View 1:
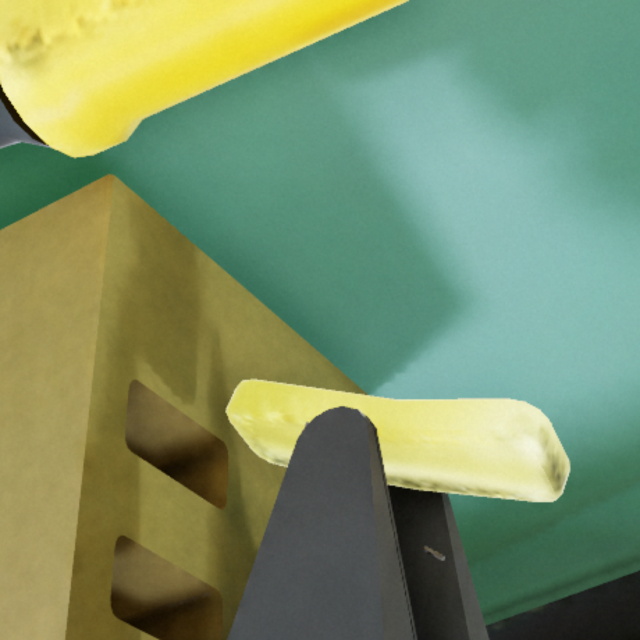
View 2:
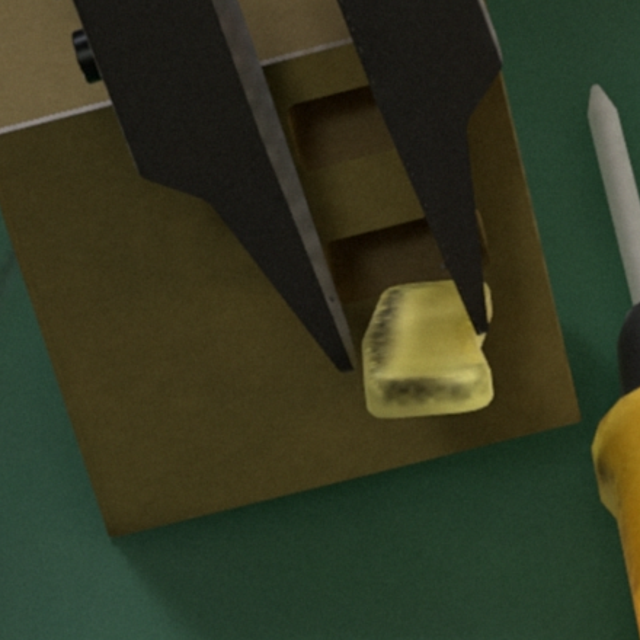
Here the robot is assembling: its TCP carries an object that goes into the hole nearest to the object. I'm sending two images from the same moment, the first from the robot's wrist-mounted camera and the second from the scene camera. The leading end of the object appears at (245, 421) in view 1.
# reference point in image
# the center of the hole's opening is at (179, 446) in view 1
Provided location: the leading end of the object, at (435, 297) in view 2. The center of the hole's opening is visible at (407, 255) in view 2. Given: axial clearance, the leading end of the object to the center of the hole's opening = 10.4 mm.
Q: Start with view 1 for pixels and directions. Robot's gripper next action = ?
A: Swing the object's back end 22° toward the top of the picture and 9° away from the viewer, pivoting on its leading end. Turn it 6° anticlockwise, as seen from its back end. Shift the object 2.4 mm away from the viewer. Then slide it straight in.
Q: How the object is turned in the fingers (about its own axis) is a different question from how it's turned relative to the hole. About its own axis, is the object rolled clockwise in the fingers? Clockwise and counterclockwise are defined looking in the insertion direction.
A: Yes
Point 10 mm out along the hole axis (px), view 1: (253, 418)
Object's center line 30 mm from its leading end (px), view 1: (506, 454)
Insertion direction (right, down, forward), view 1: [-0.83, 0.29, 0.47]
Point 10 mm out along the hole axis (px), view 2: (421, 310)
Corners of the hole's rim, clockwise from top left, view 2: (321, 243), (477, 203), (492, 267), (338, 306)
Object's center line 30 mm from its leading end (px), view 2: (421, 383)
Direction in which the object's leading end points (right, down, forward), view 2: [0.15, -0.28, 0.95]
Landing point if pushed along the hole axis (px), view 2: (421, 240)
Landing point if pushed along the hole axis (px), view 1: (167, 450)
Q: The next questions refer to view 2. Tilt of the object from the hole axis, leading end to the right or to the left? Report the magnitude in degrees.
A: Right, 7°
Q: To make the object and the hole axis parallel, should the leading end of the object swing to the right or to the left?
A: Left
